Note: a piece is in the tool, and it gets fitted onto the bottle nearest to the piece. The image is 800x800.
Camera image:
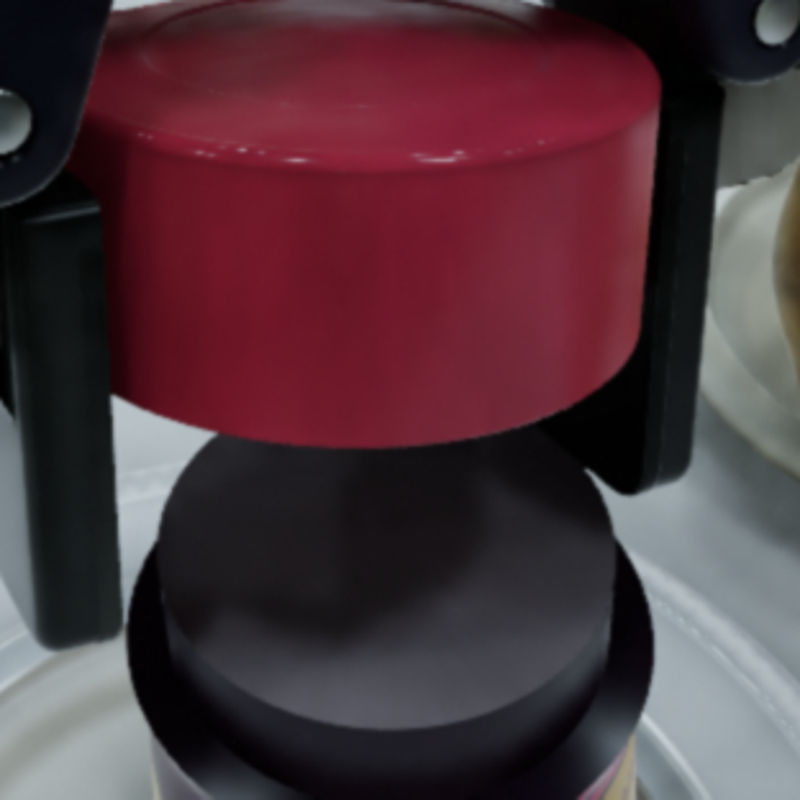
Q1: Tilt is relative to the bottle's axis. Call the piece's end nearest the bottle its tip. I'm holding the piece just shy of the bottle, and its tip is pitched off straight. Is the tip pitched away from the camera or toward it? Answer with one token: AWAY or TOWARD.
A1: TOWARD

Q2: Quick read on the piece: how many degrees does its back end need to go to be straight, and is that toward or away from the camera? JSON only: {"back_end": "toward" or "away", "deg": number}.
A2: {"back_end": "toward", "deg": 14}

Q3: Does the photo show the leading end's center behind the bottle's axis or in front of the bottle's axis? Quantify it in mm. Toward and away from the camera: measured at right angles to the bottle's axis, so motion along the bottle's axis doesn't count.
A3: behind, 3 mm

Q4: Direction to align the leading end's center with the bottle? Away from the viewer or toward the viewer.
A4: toward

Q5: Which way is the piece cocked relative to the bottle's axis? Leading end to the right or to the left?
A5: left

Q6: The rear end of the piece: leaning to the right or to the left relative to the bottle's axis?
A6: right

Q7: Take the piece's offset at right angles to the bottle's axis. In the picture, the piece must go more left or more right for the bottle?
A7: More right

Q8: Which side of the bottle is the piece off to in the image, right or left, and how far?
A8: Left, 3 mm

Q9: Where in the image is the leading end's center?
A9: (336, 297)

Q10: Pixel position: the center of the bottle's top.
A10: (382, 532)

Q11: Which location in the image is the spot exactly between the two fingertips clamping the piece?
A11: (335, 532)

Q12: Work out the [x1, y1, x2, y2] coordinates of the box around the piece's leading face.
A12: [42, 190, 638, 450]

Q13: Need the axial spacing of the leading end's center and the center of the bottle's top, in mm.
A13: 26 mm

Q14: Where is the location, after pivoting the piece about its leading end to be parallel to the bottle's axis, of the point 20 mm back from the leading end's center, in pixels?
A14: (326, 96)

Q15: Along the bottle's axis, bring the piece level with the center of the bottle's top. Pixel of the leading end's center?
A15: (347, 509)

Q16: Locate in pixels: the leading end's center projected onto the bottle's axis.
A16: (375, 318)
